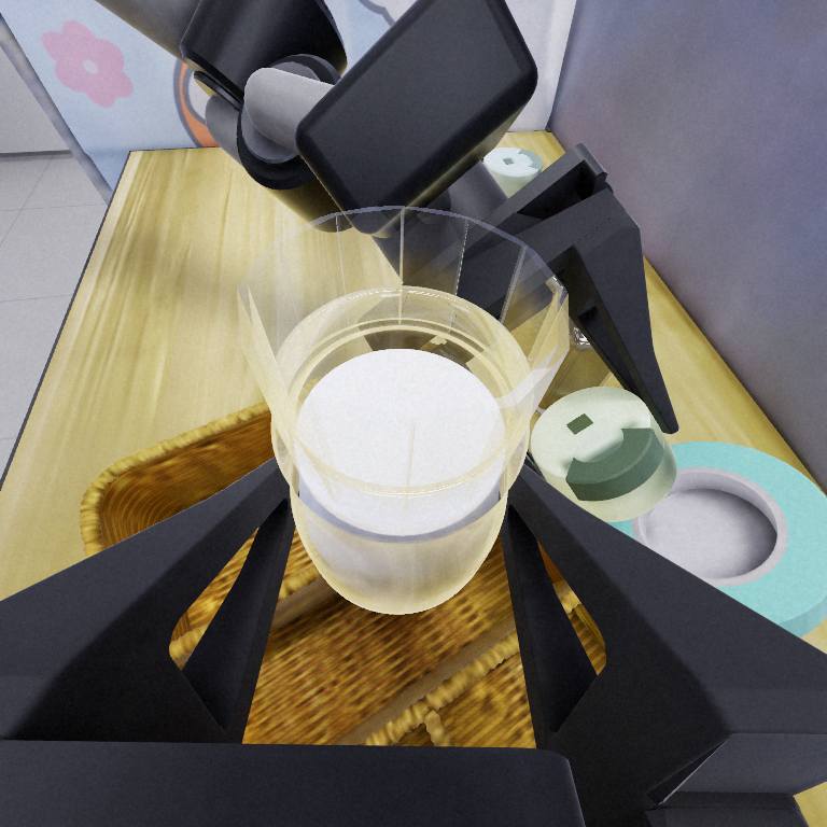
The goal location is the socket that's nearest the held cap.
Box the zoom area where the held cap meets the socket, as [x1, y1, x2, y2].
[430, 350, 800, 720]
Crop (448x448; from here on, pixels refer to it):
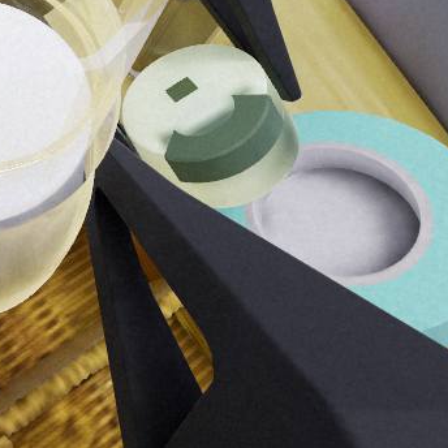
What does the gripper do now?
Swing the held cap's tail end 4 degrees closer to the camera, pivoting on its leading end. Shift the held cap 24.0 mm right and 6.7 mm closer to the camera. Then guide it straight in.
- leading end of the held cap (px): [216, 144]
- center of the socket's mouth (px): [327, 207]
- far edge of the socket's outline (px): [296, 152]
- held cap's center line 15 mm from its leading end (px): [201, 120]
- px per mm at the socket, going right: 3.0
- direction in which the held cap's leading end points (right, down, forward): [0.59, 0.62, 0.52]
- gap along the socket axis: 55.6 mm
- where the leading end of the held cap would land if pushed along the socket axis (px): [255, 208]
